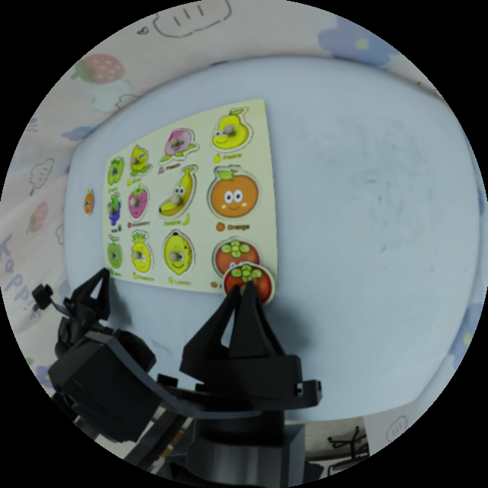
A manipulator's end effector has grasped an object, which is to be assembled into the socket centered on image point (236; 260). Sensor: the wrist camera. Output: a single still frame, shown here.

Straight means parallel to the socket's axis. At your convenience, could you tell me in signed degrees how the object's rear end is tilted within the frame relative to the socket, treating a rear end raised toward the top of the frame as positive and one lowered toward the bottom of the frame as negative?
+6.2°

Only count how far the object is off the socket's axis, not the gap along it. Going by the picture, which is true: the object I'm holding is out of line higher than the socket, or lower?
lower

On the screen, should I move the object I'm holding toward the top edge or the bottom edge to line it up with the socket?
top

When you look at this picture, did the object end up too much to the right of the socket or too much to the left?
right
